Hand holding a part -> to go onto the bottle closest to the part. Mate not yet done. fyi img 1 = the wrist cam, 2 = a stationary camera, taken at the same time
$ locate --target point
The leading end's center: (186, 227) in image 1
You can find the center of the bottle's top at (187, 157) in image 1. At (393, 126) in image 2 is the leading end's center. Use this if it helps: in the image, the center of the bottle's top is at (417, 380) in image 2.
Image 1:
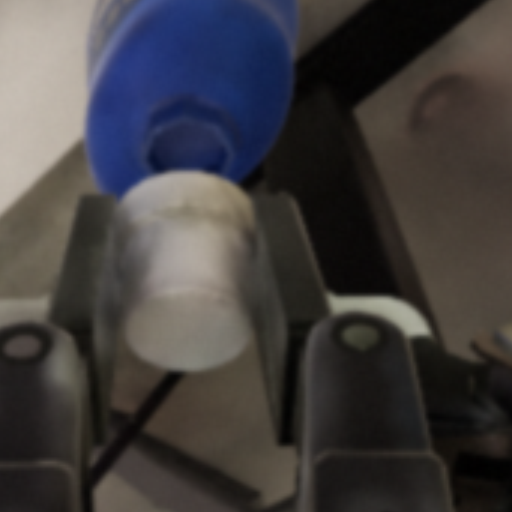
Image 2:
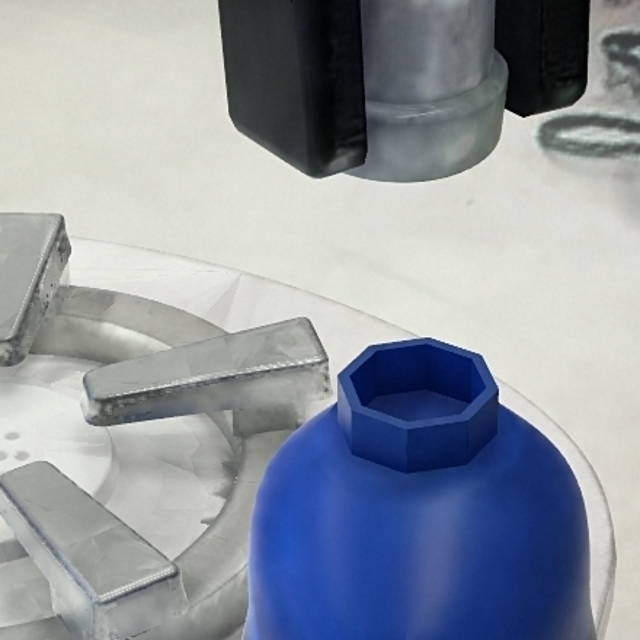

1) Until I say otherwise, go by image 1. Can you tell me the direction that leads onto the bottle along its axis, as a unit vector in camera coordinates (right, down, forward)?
[-0.06, -0.48, 0.88]
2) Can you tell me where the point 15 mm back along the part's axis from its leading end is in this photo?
(186, 293)
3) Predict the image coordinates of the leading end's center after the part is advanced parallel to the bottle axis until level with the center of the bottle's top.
(187, 133)
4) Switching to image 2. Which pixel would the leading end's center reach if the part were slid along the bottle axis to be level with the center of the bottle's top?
(393, 358)
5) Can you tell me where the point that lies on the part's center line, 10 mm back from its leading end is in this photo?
(400, 50)
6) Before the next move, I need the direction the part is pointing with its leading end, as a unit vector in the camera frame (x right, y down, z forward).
[-0.02, 0.76, 0.65]
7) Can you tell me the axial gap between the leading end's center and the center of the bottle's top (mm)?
32.1 mm
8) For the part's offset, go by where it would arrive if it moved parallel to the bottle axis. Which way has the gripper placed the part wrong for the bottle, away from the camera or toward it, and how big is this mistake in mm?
Away from the camera, 4.9 mm.
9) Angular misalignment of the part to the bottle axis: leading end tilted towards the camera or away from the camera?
Away
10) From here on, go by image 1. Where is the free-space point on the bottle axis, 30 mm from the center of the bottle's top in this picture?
(185, 246)
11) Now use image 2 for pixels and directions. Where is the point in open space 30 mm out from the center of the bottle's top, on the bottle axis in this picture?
(419, 162)
